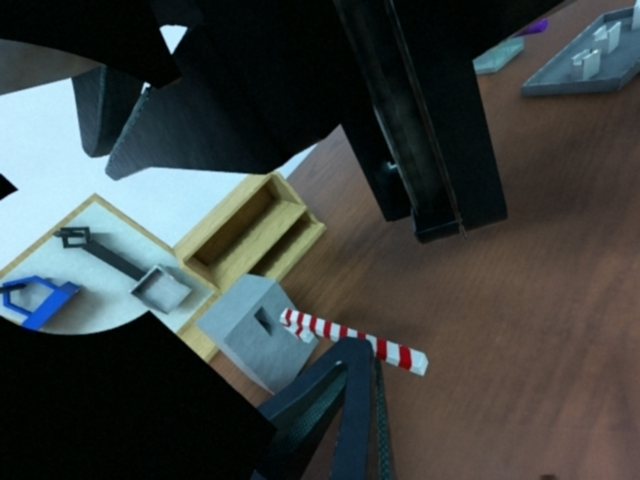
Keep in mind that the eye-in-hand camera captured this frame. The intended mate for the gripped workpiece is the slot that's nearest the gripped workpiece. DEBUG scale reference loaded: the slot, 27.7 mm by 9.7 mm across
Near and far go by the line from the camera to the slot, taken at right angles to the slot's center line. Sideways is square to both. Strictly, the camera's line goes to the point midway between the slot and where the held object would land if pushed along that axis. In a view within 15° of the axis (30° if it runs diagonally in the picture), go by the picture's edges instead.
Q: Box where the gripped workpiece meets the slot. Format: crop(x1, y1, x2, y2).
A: crop(190, 160, 440, 410)
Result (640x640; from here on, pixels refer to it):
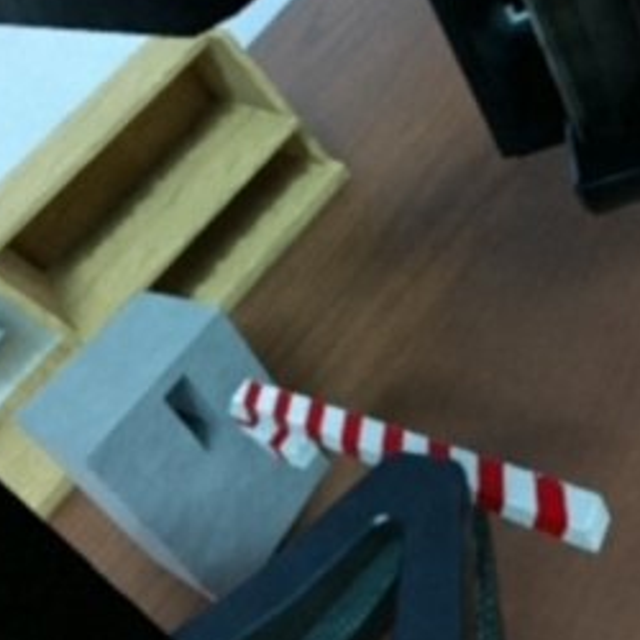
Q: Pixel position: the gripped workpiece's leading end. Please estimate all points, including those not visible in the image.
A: (243, 411)
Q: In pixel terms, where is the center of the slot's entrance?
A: (196, 414)
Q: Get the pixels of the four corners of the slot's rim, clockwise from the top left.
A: (184, 373), (228, 429), (209, 454), (162, 398)
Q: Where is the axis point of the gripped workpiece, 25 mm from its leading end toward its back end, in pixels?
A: (307, 436)
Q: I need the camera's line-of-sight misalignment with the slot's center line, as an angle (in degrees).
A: 39°
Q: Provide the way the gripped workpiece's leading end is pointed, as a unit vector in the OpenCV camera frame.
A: [-0.71, -0.02, 0.70]
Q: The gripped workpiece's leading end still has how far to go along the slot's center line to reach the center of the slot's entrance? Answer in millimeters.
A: 33.0 mm
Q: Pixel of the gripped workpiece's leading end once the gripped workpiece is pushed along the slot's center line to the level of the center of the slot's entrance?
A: (174, 386)
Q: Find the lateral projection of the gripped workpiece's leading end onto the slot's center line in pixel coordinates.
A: (266, 442)
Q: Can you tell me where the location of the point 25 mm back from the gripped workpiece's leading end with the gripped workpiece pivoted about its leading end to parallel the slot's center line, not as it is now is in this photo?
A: (309, 434)
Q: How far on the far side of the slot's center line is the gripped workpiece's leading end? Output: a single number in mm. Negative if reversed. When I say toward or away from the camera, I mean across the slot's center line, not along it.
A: -12.2
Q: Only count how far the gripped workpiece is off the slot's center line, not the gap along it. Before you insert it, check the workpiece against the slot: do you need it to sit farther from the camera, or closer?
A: Farther
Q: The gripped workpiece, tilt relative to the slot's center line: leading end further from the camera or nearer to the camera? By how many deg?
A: further, 1°
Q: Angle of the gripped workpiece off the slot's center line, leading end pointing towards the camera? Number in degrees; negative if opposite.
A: -1
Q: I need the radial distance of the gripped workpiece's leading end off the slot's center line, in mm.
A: 13.3 mm
